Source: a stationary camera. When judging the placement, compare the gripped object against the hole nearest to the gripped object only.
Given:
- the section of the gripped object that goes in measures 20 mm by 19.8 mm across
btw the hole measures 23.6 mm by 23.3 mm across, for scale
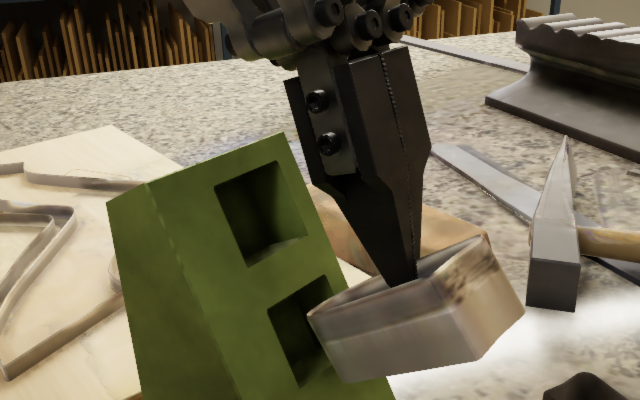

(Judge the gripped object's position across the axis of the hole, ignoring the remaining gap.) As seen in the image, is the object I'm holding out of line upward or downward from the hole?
downward
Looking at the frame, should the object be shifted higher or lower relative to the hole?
Higher
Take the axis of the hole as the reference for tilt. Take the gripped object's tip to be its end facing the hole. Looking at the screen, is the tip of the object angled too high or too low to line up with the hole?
Too low
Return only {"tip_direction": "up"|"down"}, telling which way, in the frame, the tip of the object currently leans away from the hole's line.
{"tip_direction": "down"}
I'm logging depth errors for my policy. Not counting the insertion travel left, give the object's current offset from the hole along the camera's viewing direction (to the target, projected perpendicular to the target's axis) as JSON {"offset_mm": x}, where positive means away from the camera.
{"offset_mm": 4.2}
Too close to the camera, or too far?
Too far.
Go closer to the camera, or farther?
Closer.
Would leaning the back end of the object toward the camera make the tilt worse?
Yes
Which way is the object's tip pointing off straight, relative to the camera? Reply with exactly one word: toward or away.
away
